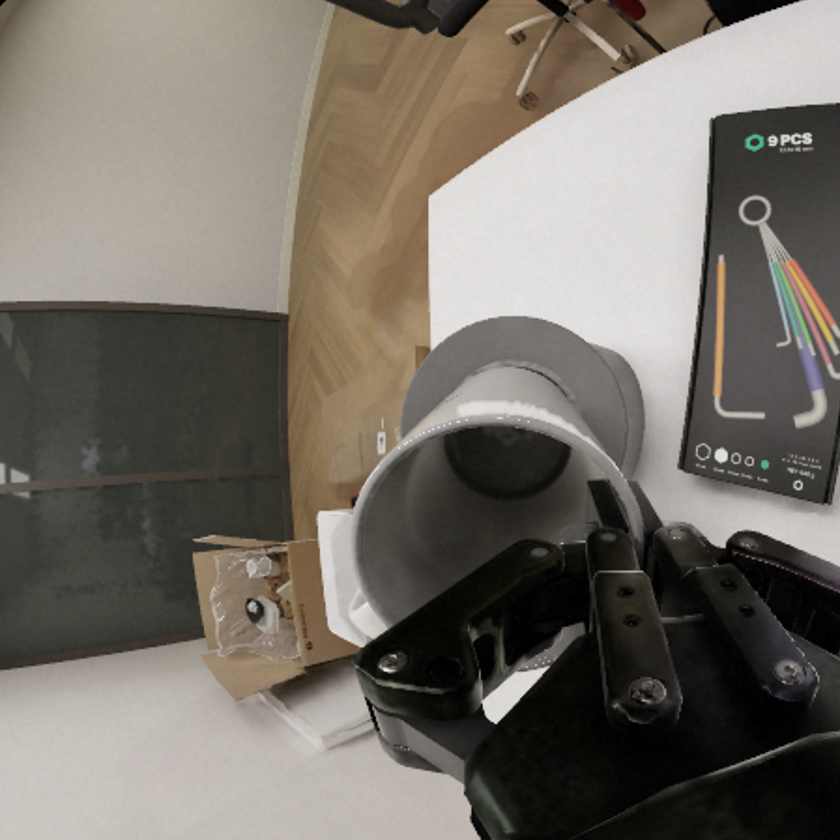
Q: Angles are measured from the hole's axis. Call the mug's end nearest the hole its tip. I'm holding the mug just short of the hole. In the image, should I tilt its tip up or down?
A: Down

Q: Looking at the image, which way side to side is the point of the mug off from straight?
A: Left

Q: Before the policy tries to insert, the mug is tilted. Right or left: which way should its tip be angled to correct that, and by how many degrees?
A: Right, 2 degrees
